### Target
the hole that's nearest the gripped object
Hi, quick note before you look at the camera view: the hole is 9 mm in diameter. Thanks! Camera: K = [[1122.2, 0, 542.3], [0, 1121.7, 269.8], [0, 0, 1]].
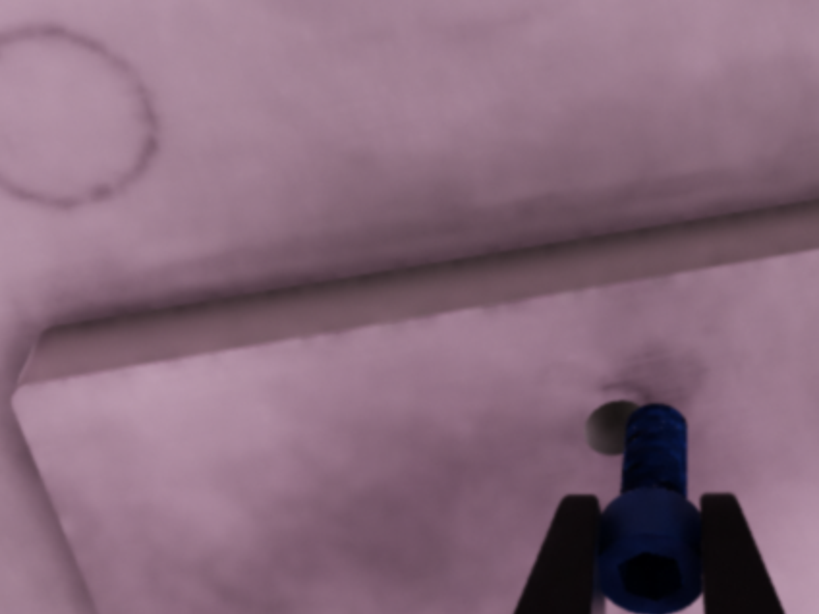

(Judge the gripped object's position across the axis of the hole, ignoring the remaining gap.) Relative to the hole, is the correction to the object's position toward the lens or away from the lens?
Away from the lens
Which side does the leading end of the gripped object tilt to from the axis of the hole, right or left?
right
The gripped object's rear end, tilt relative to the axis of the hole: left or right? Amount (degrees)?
left, 15 degrees
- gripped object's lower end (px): (656, 426)
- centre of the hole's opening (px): (617, 428)
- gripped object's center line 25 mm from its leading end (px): (651, 557)
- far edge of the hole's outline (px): (626, 452)
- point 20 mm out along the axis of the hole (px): (651, 525)
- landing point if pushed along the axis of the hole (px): (649, 410)
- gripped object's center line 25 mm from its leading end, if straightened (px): (708, 554)
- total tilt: 15 degrees
